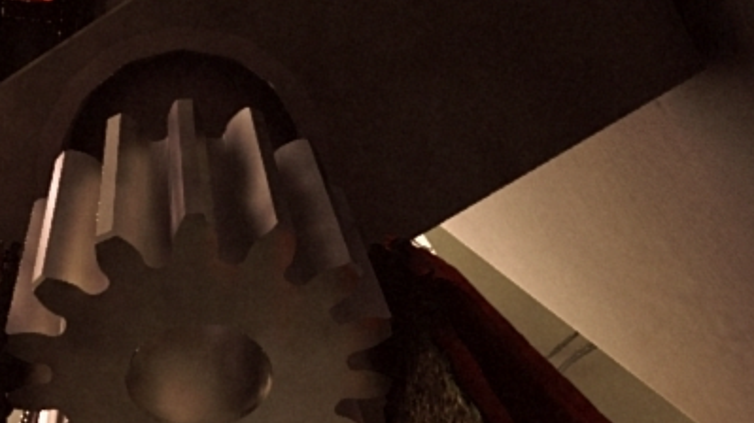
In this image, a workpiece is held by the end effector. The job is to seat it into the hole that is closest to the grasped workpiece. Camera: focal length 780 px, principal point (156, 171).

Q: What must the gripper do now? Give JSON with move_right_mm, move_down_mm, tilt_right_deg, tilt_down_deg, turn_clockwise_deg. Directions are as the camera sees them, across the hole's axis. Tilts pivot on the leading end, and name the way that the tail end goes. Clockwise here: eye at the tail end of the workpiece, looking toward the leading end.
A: {"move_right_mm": -0.4, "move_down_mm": -0.7, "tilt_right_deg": -2, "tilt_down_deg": -21, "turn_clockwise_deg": 0}
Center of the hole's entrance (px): (184, 177)
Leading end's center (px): (188, 239)
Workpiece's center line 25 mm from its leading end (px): (198, 377)
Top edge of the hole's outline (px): (184, 49)
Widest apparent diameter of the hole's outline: 251 px
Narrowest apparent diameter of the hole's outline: 245 px
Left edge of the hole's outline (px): (58, 176)
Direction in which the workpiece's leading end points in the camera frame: [-0.01, -0.52, 0.86]
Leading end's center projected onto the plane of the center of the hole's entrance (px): (186, 181)
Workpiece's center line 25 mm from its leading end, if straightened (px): (192, 304)
